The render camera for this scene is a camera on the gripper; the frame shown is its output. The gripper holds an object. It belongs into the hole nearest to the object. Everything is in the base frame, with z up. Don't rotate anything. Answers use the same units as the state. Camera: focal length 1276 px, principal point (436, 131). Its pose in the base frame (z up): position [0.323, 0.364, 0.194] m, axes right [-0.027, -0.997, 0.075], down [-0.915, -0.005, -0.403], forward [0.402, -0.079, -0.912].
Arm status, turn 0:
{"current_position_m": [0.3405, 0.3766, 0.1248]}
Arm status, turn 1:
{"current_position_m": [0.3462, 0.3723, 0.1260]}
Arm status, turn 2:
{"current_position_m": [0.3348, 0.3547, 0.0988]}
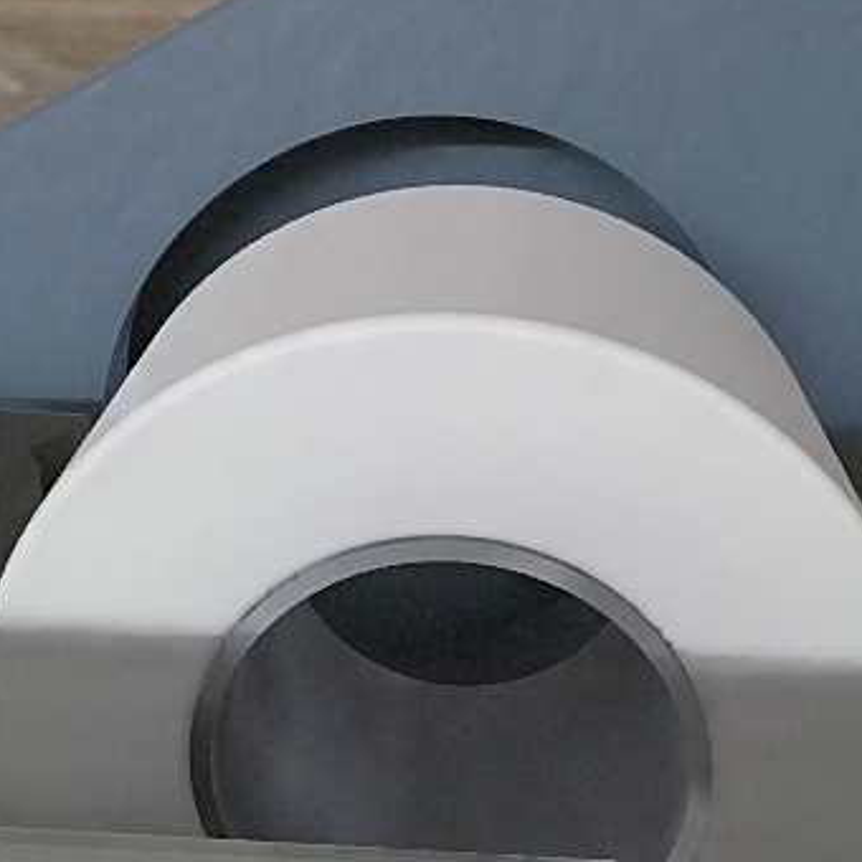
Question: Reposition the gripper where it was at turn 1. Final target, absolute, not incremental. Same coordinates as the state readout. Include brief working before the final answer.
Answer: Now at [0.3348, 0.3547, 0.0988]
Move by [0.0114, 0.0176, 0.0272]
x: 0.3348 + 0.0114 = 0.3462
y: 0.3547 + 0.0176 = 0.3723
z: 0.0988 + 0.0272 = 0.1260
Answer: [0.3462, 0.3723, 0.1260]
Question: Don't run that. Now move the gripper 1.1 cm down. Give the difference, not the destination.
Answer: [0.0000, 0.0000, -0.0110]
